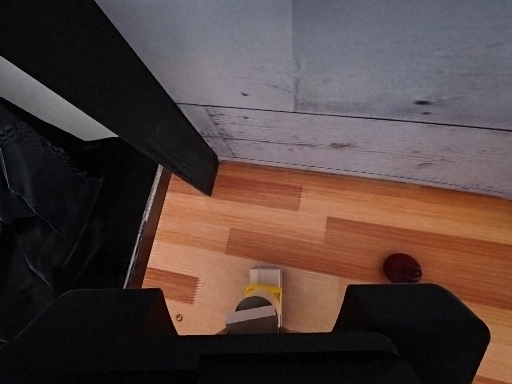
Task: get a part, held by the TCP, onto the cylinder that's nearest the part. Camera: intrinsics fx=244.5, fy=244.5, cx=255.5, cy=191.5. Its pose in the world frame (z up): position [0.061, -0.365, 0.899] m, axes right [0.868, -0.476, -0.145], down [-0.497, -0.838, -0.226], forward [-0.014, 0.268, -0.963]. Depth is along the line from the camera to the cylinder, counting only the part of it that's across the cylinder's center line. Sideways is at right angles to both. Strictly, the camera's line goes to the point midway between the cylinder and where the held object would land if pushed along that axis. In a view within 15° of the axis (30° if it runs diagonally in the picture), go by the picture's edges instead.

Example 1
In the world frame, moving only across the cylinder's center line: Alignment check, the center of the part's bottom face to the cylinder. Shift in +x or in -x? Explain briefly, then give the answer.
Move right ≈ -2.7 mm, along [0.55, -0.84, 0.00]
Move away from the camera ≈ -4.1 mm, along [-0.84, -0.55, 0.00]
x: -2.7 × 0.55 + -4.1 × -0.84 = 2.0 mm
So: +x

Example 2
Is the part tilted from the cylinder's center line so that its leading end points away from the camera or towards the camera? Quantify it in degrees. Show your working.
Leading end at (254, 332)
10 mm back along its center line: (254, 341)
If it were straight, that would be at (251, 338)
The difference has a component of 1.3 px away from the camera
At about 1.83 px/mm, that's 1.3 / 1.83 = 0.7 mm
Its back end leans asin(0.7 / 10) = 4° that way, so its leading end points towards the camera
So: towards, 4°

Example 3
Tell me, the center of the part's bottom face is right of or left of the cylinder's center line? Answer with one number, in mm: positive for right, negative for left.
2.7

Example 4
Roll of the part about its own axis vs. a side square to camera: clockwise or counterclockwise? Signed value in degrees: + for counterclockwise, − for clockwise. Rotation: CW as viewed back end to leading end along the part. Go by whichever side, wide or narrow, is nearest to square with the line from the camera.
8

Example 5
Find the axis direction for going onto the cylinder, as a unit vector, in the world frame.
[0.00, 0.00, -1.00]

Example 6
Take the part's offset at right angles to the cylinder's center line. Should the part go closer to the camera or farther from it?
Closer

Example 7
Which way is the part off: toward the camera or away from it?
Away from the camera, 4.1 mm.

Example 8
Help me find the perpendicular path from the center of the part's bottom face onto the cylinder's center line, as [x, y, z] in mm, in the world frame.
[1.9, 4.5, 0.0]

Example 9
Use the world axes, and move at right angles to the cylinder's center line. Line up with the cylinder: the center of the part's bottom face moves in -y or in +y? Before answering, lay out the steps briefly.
Move right ≈ -2.7 mm, along [0.55, -0.84, 0.00]
Move away from the camera ≈ -4.1 mm, along [-0.84, -0.55, 0.00]
y: -2.7 × -0.84 + -4.1 × -0.55 = 4.5 mm
So: +y

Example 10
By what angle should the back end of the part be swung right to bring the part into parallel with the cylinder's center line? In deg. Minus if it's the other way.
-13

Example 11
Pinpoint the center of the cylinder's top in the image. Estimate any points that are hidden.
(255, 320)

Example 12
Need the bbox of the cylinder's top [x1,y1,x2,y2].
[232, 295, 278, 346]

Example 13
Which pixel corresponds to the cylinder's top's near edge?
(266, 298)

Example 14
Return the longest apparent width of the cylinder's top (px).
51 px

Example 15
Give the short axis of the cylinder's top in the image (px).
45 px

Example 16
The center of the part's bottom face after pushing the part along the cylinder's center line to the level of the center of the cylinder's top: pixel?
(256, 328)
